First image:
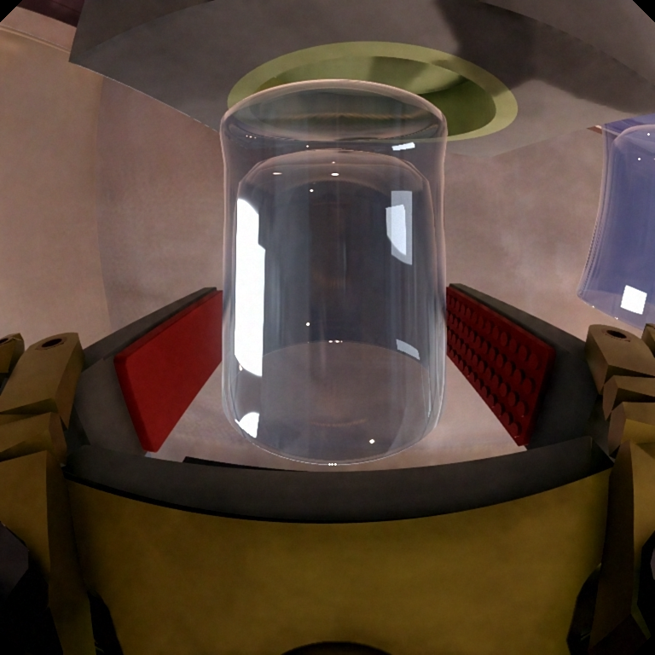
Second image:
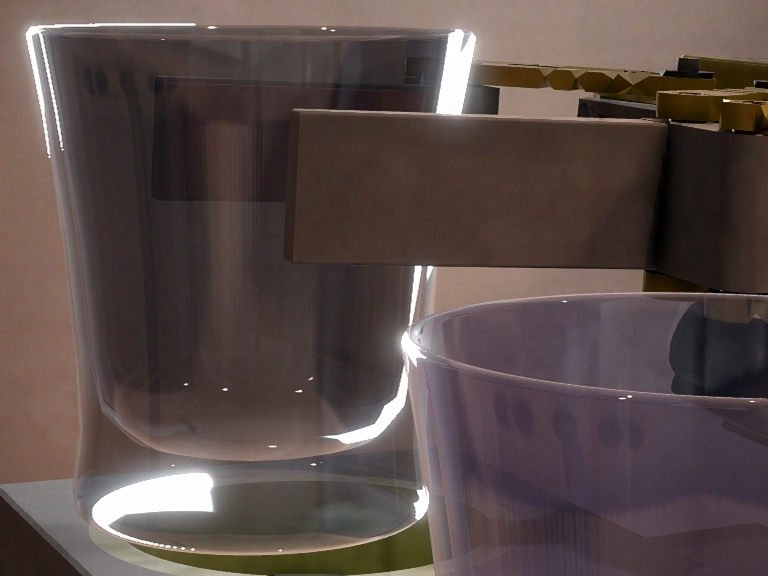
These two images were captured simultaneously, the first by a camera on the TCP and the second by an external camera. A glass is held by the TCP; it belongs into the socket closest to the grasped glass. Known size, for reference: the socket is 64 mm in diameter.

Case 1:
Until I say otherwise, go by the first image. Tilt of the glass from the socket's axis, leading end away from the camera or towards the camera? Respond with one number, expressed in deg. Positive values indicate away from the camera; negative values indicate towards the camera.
0

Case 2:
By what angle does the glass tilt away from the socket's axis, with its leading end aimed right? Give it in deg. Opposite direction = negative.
0

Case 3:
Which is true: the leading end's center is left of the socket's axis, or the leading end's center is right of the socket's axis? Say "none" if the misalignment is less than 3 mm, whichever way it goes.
left

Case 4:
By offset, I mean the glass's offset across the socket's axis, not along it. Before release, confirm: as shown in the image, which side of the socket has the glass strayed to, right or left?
Left

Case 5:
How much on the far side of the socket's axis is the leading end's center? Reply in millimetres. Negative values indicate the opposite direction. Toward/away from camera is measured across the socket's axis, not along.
6
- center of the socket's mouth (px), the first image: (372, 111)
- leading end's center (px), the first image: (333, 119)
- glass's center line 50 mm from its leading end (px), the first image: (334, 287)
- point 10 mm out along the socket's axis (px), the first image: (372, 145)
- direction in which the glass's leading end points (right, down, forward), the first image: [0.00, -0.93, -0.36]
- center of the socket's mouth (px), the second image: (306, 524)
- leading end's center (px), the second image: (252, 509)
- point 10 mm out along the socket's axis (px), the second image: (307, 467)
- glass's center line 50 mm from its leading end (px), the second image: (253, 226)
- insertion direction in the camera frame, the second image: [-0.01, 0.99, 0.14]
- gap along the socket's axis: 1 mm
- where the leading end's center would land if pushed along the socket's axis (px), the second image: (252, 513)
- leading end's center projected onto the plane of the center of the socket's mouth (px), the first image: (333, 117)

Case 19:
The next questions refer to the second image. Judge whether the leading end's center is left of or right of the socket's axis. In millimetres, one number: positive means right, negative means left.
-9

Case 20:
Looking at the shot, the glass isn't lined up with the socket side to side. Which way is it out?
Left
